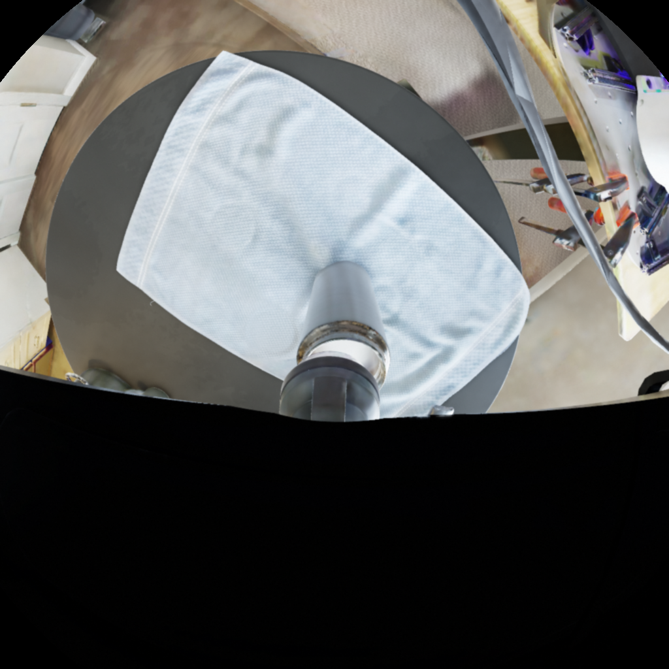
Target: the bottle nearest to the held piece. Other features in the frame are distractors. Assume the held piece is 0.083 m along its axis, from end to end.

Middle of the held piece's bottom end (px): (330, 385)
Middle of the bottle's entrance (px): (343, 375)
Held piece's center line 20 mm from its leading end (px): (330, 399)
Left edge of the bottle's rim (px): (302, 374)
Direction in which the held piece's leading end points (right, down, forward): [0.02, -0.43, 0.90]
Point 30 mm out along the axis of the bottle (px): (343, 399)
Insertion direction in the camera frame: [0.02, -0.50, 0.86]
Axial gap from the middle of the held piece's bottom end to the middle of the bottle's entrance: 4.7 mm
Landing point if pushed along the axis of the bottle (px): (330, 381)
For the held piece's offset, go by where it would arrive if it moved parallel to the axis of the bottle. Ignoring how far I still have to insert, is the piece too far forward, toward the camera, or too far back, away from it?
It's too far back.
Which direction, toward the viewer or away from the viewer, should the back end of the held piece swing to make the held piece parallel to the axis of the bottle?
Away
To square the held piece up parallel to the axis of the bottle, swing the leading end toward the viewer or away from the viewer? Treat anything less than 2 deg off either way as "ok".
Toward
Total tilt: 5 deg
